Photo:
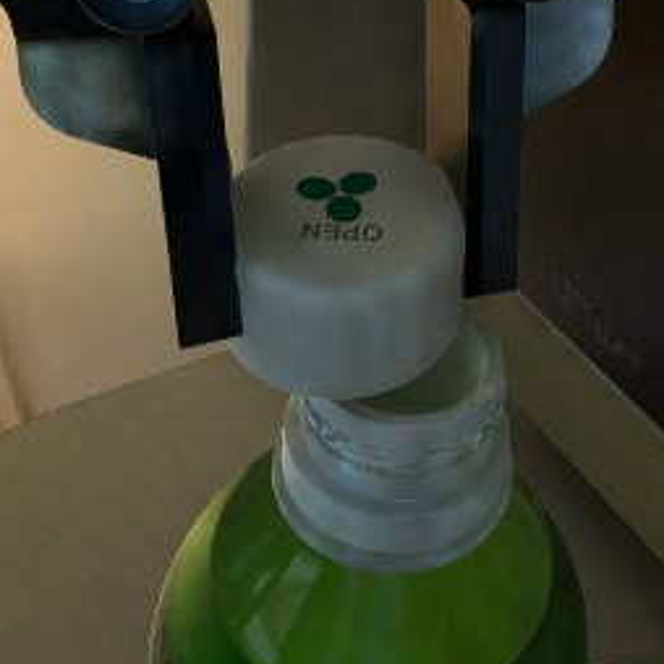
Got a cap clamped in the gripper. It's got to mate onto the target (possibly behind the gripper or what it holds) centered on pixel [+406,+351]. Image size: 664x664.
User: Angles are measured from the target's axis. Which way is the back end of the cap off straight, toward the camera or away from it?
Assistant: Toward the camera, by 3.2°.

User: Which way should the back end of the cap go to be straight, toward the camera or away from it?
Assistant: Away from the camera, by 3.2°.

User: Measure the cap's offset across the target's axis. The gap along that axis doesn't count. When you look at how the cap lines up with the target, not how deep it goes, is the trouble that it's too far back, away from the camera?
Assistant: Yes

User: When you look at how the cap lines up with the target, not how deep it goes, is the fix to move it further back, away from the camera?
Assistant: No

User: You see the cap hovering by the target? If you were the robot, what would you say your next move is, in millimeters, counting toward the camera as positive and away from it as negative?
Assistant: +3 mm

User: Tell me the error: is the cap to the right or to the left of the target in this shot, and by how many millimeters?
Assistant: To the left, 9 millimeters

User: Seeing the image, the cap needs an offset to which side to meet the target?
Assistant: The right

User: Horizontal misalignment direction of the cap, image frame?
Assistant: left

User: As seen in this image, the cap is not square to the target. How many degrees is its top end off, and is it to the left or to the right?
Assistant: 2.7 degrees, to the left
